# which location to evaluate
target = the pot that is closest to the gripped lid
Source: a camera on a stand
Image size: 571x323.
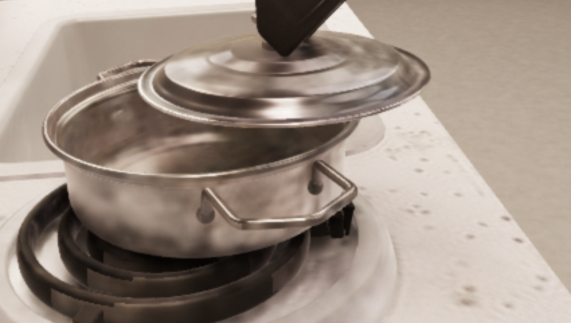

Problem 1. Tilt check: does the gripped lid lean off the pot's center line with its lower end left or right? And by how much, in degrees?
0°
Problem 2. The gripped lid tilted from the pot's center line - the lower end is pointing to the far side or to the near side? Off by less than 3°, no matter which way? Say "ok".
ok
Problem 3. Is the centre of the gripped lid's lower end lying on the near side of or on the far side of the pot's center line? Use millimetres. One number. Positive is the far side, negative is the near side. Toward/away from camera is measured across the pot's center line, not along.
1.6
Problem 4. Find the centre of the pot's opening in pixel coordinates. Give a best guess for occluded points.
[202, 107]
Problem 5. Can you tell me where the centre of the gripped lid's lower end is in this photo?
[282, 76]
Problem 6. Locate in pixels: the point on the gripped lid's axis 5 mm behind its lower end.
[282, 60]
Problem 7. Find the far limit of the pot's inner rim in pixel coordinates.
[206, 61]
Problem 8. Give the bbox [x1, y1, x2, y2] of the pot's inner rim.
[48, 60, 353, 172]
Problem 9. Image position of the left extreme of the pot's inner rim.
[51, 115]
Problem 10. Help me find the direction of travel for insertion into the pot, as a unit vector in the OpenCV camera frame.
[0.05, 0.96, 0.28]
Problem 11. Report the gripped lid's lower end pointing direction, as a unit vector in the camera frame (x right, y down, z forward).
[0.05, 0.96, 0.26]
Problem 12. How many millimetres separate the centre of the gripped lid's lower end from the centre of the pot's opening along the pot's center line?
8.4 mm
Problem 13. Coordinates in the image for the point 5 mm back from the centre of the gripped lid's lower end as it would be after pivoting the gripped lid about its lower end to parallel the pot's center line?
[282, 60]
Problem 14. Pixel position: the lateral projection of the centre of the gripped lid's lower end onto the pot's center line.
[201, 82]
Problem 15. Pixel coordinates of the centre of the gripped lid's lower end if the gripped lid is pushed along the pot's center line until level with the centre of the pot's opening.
[283, 100]
